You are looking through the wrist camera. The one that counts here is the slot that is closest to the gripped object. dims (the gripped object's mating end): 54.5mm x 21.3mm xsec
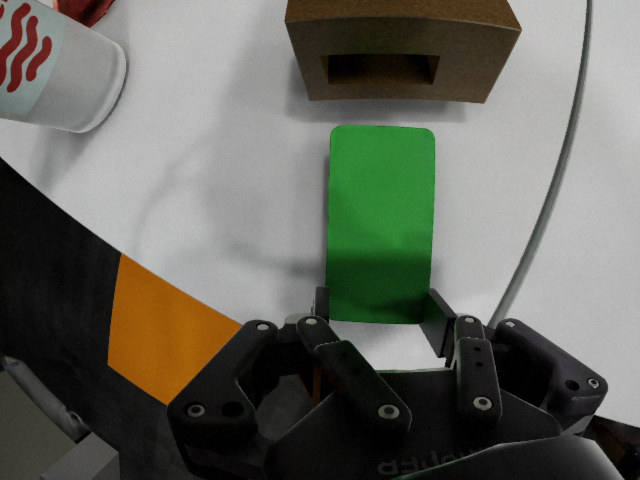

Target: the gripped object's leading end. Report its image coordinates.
[382, 130]
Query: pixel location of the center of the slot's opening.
[380, 69]
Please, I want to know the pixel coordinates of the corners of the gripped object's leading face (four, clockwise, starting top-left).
[335, 124], [430, 128], [423, 137], [339, 134]
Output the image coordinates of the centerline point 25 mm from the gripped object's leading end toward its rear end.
[381, 175]
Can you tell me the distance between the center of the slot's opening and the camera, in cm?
15.8 cm
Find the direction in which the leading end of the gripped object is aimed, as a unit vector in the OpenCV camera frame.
[0.03, -0.99, -0.10]
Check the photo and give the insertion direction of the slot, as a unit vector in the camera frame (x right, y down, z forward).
[0.03, -0.98, 0.18]
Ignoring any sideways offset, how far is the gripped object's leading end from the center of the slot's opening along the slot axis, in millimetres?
17.5 mm
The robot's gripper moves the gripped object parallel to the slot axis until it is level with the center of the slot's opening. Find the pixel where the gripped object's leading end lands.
[380, 104]
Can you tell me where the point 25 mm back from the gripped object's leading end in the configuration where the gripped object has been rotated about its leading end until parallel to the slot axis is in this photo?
[384, 172]
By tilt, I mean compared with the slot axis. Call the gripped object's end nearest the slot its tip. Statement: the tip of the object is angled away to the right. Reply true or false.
true
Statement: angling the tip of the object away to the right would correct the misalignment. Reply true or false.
false
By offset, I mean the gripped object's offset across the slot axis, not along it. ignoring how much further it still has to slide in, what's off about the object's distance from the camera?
it's too far
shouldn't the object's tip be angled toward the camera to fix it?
no
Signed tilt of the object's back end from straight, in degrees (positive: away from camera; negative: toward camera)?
+16.0°
